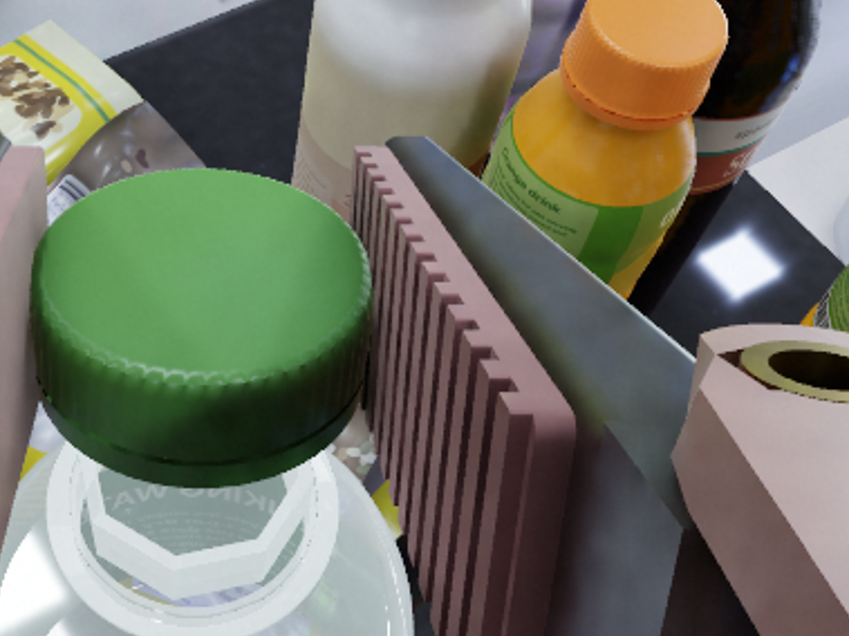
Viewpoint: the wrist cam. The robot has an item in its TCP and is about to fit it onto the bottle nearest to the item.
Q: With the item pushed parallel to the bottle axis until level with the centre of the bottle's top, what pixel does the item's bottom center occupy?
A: (196, 441)
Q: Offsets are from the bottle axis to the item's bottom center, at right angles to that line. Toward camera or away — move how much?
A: 1.9 mm toward the camera.
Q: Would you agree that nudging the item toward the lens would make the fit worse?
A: No
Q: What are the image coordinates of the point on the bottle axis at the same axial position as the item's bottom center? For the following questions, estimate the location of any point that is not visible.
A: (196, 381)
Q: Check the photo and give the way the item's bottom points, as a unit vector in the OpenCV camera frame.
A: [-0.02, 0.70, 0.72]
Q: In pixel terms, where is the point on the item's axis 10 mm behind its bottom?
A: (201, 276)
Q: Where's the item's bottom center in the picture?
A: (199, 363)
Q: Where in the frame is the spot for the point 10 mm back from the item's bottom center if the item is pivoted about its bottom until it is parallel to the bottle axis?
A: (202, 299)
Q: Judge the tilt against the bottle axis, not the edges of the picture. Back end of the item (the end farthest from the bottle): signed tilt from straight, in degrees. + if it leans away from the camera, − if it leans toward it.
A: 14.6°
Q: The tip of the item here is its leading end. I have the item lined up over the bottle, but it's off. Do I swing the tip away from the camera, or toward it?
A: Away from the camera.
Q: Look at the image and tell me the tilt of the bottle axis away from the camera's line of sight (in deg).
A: 27.0 degrees
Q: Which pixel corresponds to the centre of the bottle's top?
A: (194, 458)
